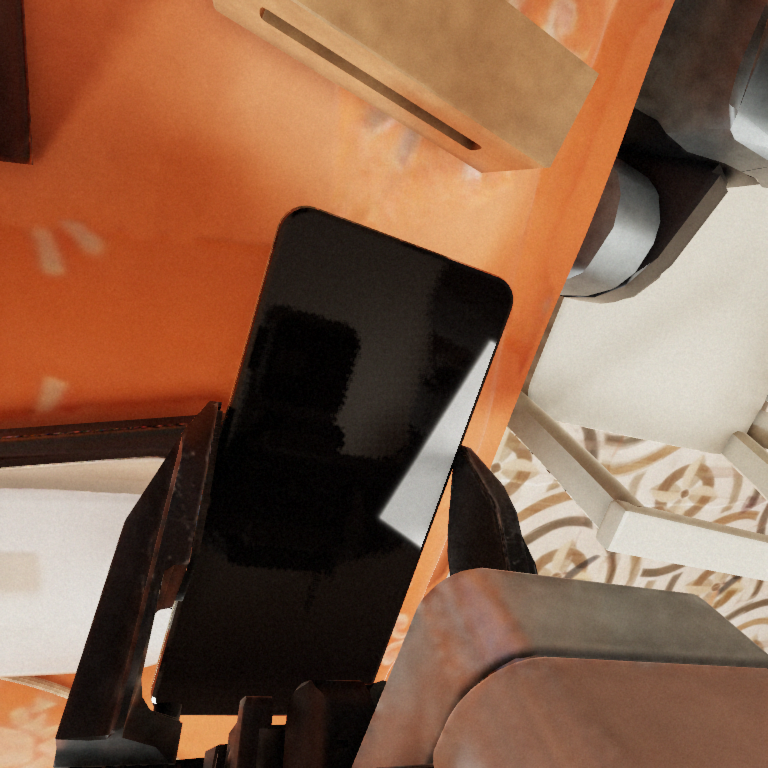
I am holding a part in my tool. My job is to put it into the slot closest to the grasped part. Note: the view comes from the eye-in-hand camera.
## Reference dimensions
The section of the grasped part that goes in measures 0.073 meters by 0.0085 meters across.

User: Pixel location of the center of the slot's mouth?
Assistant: (378, 86)
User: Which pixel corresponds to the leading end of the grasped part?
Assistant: (411, 243)
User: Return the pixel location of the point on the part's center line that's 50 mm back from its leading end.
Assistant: (358, 406)
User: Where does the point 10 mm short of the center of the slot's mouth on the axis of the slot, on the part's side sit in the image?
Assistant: (364, 119)
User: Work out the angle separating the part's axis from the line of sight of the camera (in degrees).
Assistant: 84.4 degrees
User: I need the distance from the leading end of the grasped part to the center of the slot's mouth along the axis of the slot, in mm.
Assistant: 38.0 mm
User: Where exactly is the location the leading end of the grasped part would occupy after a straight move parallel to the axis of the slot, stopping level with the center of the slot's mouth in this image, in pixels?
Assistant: (475, 109)
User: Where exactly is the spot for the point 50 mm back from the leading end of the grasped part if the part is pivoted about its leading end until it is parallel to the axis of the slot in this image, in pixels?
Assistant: (338, 396)
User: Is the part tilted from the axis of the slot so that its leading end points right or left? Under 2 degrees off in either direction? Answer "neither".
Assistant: left
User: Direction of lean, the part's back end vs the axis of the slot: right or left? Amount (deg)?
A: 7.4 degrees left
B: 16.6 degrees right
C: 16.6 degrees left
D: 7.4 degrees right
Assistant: D
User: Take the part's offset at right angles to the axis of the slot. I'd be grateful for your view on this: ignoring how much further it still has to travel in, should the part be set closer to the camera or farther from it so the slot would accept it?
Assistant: farther
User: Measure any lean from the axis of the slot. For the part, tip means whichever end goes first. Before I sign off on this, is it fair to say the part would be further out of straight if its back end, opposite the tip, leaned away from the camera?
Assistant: No
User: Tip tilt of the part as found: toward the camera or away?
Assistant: As found, the tip is tilted 4.0° away from the camera.
